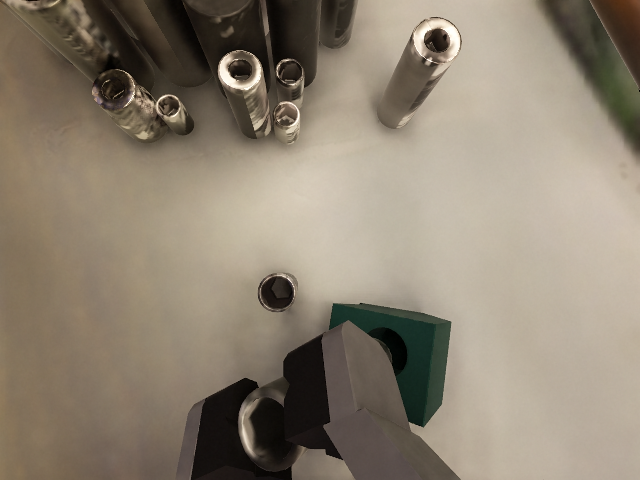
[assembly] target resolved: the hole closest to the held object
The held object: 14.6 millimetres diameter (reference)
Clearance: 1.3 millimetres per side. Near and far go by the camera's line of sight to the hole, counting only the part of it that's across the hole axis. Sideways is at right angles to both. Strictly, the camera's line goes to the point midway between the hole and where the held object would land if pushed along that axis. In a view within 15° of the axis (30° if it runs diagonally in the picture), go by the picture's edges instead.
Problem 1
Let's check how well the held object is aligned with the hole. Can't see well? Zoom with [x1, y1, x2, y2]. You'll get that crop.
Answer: [320, 280, 450, 410]
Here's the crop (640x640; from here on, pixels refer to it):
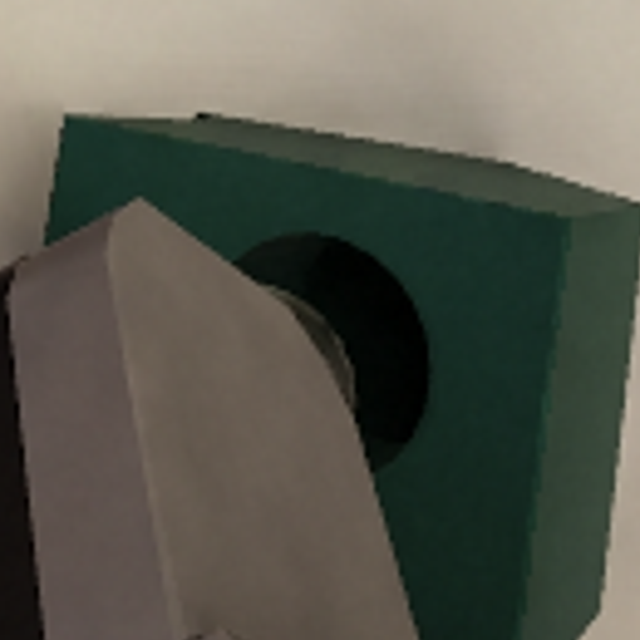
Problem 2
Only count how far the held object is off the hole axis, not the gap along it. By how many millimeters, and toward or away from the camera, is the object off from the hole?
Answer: 4 mm away from the camera.
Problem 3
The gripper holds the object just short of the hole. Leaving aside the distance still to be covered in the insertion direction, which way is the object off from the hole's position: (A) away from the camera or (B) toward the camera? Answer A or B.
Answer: A
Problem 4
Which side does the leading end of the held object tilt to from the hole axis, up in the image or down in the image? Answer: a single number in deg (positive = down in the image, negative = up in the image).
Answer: -5
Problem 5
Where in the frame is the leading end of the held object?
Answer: x=259, y=386
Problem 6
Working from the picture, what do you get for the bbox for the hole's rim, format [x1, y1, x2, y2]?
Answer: [199, 232, 430, 486]
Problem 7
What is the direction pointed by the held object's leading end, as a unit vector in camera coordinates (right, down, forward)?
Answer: [0.44, 0.11, 0.89]
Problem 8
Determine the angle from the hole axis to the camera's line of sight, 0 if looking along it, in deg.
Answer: 20
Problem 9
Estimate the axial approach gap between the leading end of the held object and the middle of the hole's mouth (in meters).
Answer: 0.001
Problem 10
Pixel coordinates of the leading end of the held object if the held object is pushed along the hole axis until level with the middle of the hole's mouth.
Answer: x=264, y=384
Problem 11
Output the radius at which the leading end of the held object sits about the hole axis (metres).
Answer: 0.004
